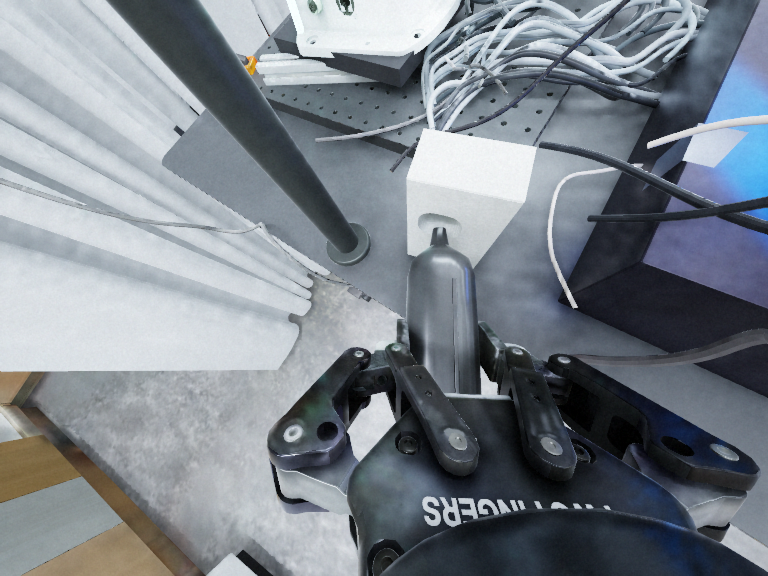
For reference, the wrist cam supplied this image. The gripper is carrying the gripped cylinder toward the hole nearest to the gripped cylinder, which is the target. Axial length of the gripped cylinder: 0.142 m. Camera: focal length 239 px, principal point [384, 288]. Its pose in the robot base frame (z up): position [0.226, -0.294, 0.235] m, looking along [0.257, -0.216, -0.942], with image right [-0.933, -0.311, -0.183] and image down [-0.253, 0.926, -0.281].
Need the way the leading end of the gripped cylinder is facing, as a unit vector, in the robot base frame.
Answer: [0.27, -0.96, 0.08]

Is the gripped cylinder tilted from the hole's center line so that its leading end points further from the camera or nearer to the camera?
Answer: Nearer

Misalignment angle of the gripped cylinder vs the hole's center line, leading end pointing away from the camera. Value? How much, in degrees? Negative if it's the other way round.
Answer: -3

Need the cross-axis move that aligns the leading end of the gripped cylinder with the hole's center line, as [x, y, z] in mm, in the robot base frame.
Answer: [0.7, 0.0, -0.3]

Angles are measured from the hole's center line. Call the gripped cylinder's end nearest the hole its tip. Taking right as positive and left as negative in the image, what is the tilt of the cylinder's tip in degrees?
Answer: -16°

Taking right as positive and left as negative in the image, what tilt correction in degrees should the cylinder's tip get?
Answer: 16°

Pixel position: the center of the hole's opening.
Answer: [439, 226]

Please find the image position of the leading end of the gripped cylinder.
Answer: [439, 229]

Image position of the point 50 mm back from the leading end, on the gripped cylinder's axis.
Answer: [439, 296]

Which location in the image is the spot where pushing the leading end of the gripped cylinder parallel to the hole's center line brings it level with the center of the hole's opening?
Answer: [440, 226]

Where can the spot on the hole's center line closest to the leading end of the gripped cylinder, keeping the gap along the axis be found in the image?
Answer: [438, 229]
